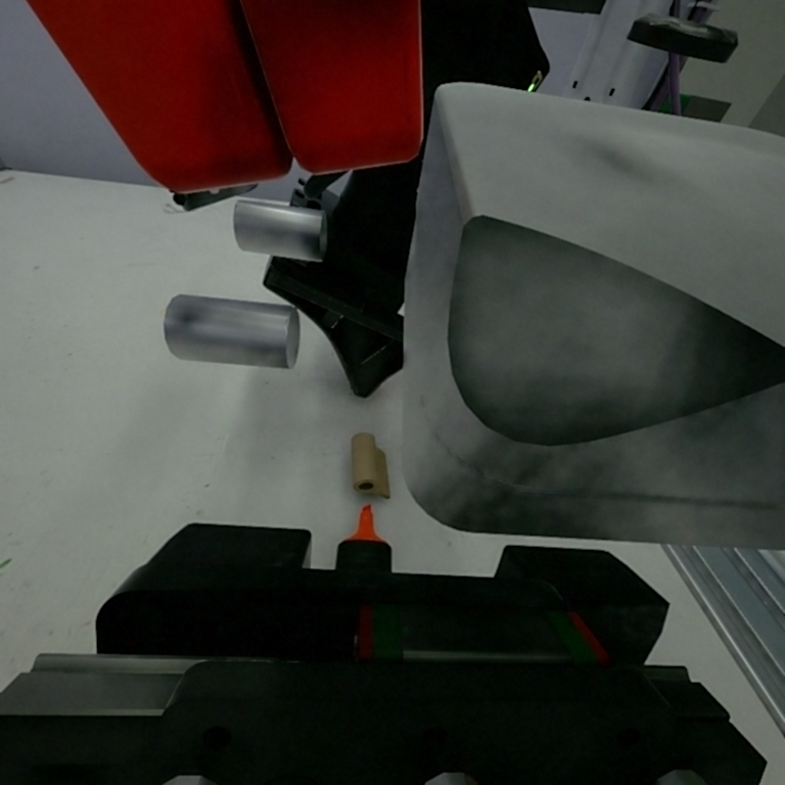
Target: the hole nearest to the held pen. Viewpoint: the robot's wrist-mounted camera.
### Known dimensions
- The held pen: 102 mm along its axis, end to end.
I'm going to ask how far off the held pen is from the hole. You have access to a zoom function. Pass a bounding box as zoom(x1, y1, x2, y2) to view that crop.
zoom(300, 450, 420, 570)
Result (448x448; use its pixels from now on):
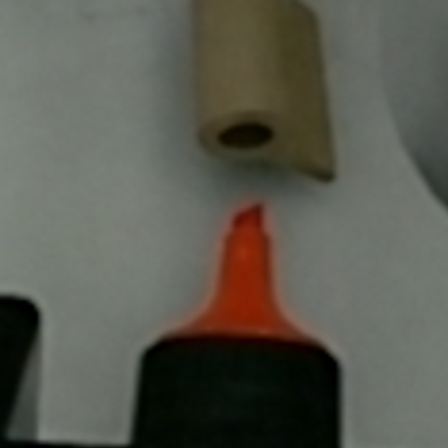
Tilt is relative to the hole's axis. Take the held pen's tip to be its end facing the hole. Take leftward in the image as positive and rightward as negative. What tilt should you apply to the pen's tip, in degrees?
6°
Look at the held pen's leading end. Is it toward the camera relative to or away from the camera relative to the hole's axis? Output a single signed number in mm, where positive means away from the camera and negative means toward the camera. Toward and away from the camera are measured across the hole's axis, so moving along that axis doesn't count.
-1.7
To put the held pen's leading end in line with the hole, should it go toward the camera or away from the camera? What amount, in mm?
away, 1.7 mm
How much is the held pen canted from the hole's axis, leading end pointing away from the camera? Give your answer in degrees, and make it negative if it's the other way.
14
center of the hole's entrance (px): [246, 136]
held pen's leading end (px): [250, 205]
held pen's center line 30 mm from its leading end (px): [240, 386]
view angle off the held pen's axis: 51°
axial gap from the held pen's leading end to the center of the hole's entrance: 12.8 mm
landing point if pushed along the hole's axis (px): [245, 130]
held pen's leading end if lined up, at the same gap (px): [251, 210]
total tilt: 15°
